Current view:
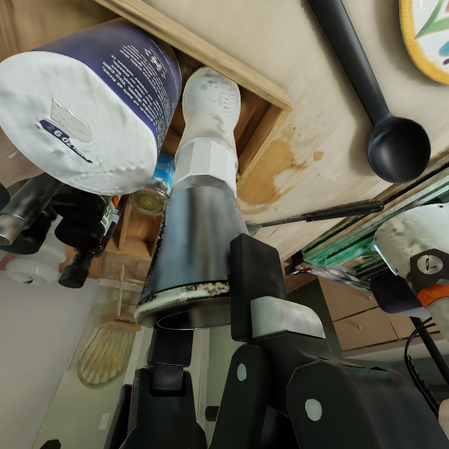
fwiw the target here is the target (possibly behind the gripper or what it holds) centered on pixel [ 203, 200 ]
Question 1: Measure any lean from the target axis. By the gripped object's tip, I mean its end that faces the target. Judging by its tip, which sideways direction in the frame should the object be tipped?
Right
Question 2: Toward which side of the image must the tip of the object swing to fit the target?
Right
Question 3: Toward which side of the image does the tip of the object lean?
Left
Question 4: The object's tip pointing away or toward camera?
toward
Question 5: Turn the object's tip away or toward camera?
away
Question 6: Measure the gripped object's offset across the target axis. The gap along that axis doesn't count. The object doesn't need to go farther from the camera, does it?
No, it doesn't.
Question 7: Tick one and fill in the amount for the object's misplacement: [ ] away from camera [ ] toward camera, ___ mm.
Away from camera, 6 mm
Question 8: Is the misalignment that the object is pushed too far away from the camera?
Yes
